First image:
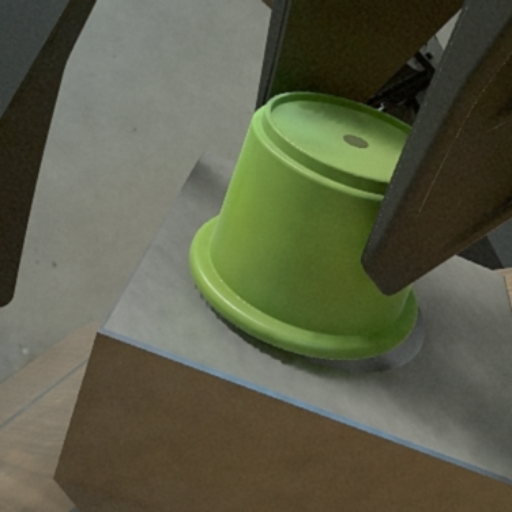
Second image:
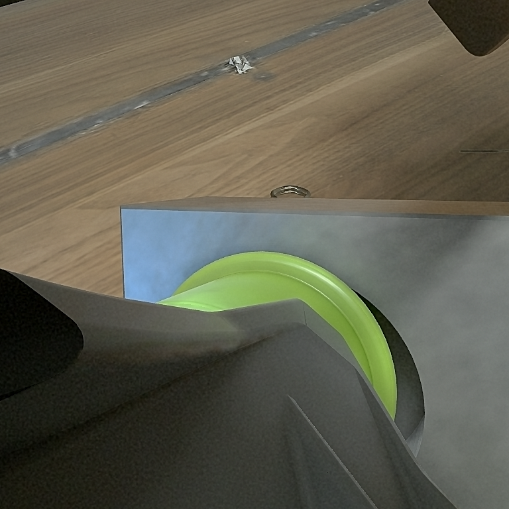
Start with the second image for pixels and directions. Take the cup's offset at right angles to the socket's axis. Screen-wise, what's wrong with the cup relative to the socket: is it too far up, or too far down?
It's too far up on the screen.
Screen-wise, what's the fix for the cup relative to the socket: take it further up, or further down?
Take it further down on the screen.
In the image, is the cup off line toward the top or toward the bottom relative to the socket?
Toward the top
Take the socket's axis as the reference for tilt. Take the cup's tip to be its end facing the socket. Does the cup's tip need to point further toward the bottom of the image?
No
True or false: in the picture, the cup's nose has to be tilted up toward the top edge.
True
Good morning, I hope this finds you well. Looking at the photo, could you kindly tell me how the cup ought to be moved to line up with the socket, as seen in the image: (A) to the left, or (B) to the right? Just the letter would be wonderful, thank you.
B
